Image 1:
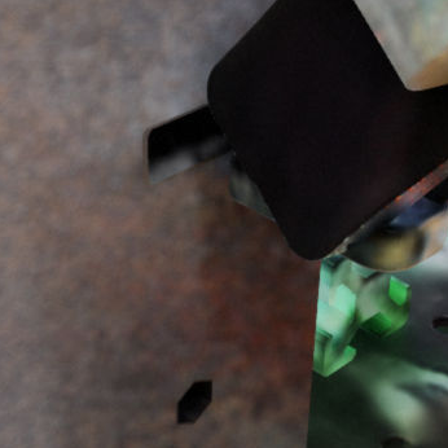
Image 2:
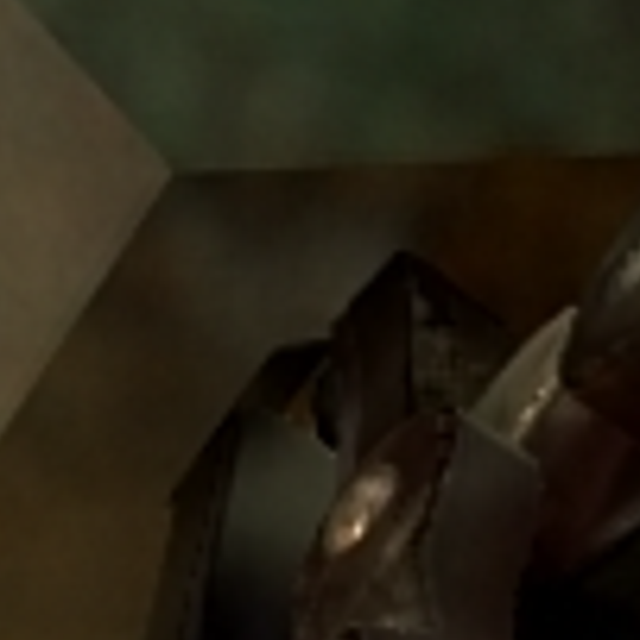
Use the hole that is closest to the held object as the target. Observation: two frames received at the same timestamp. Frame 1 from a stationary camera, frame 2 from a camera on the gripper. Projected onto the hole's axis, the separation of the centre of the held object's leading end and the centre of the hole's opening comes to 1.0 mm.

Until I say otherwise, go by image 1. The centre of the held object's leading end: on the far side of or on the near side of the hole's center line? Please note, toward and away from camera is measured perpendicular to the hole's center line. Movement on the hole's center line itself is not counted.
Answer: far side

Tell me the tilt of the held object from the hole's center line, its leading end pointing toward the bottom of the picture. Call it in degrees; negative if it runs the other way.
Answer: 0

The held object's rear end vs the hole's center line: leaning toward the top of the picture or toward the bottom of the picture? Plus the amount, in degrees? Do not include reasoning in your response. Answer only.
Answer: 0 degrees

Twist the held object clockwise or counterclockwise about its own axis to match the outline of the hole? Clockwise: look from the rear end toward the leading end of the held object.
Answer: counterclockwise
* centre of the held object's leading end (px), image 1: (252, 155)
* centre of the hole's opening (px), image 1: (196, 137)
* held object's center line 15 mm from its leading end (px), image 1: (359, 207)
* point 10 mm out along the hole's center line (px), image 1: (268, 173)
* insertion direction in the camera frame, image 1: [-0.78, -0.41, 0.48]
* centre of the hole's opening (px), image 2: (248, 423)
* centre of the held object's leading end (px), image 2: (361, 342)
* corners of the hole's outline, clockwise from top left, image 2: (271, 352), (331, 344), (226, 489), (165, 502)
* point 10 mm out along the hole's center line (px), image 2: (344, 533)
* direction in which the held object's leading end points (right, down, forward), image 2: [-0.61, -0.69, 0.40]
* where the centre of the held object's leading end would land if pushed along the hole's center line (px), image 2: (351, 332)
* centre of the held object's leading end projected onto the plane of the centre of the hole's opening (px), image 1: (246, 152)

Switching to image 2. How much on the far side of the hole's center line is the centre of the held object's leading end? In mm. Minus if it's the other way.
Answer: 0.0
